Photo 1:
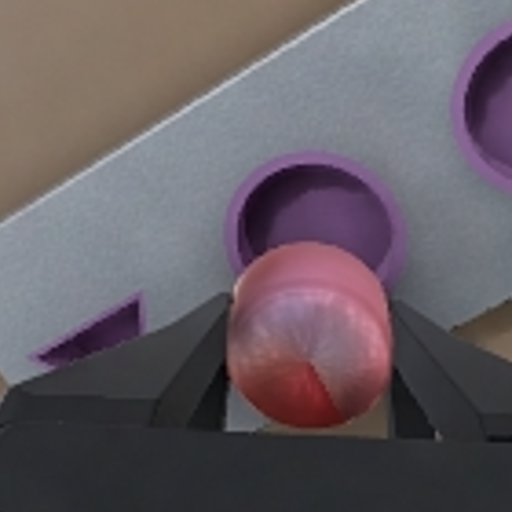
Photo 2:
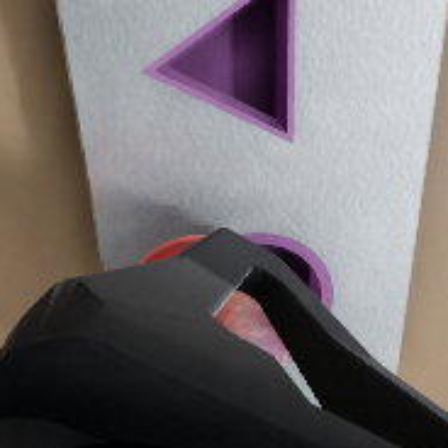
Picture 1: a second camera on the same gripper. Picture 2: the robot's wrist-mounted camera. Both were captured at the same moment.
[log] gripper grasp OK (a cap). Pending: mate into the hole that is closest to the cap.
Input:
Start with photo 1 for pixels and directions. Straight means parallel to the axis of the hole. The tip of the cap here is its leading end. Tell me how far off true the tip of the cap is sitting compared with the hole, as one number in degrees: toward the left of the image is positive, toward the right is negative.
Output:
4°
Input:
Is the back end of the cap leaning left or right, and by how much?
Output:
Right, 4°
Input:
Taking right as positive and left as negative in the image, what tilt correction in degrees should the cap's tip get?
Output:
4°
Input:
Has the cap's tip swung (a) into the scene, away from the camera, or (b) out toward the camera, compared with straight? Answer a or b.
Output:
b
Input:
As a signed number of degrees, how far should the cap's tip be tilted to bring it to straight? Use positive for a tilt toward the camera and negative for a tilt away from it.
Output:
-3°
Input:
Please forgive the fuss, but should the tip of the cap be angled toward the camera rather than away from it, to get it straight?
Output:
No
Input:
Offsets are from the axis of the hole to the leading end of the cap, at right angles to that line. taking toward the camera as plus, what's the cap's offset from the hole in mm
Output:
-13 mm
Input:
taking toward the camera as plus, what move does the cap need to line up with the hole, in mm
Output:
+13 mm
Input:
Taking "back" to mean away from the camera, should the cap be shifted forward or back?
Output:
forward
